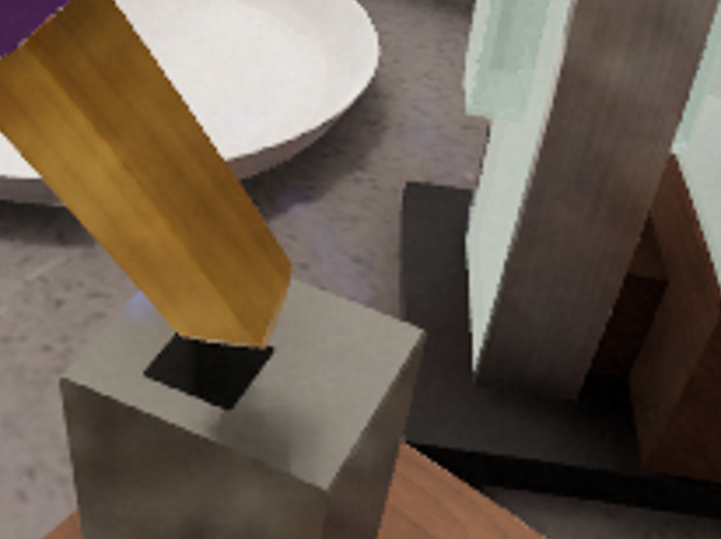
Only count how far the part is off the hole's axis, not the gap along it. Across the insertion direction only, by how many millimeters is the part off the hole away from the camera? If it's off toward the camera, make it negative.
-3.5 mm
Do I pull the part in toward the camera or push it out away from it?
Push it out away from the camera, 3.5 mm.
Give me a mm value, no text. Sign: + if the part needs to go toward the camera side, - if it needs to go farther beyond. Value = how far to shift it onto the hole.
-3.5
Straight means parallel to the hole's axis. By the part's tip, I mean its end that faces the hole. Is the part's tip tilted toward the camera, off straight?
No.
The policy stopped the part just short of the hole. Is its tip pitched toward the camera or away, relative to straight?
Its tip is pitched away from the camera.
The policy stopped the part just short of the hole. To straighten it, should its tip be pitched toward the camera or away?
Its tip should be pitched toward the camera.
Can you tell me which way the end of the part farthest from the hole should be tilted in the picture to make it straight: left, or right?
Right
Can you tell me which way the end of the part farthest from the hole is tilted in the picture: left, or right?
Left
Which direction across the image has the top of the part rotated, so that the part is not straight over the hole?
Left
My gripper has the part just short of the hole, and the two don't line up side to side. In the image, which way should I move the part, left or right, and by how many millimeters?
Left, 3.1 mm
